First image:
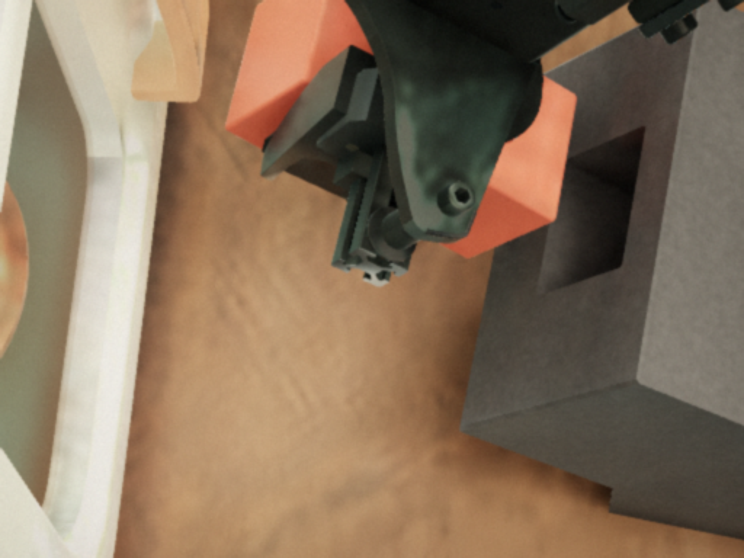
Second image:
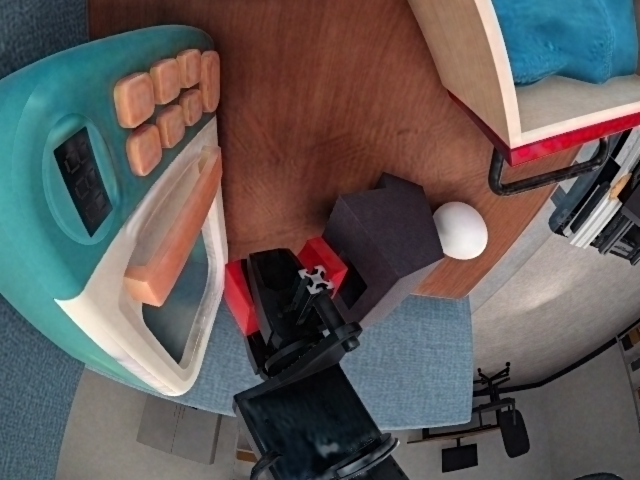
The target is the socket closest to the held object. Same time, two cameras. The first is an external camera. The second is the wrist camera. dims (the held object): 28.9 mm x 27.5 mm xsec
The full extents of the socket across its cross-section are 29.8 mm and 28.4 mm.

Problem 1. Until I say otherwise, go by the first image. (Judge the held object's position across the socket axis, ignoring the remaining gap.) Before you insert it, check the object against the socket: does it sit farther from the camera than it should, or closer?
Farther
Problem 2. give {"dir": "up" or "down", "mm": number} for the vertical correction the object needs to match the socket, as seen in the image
{"dir": "down", "mm": 0.7}
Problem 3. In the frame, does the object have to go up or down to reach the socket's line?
It has to go down in the frame.
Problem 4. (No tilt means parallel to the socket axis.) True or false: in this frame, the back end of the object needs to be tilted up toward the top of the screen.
False
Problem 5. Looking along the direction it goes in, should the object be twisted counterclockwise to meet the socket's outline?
No.
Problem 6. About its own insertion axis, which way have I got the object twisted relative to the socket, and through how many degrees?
Counterclockwise, through 6 degrees.
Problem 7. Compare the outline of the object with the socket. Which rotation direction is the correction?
Clockwise
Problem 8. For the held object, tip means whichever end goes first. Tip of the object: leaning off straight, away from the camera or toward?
Away
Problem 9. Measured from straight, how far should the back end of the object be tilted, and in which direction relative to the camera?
2°, away from the camera
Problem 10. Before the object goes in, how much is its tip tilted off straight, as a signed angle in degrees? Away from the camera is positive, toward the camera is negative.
+2°
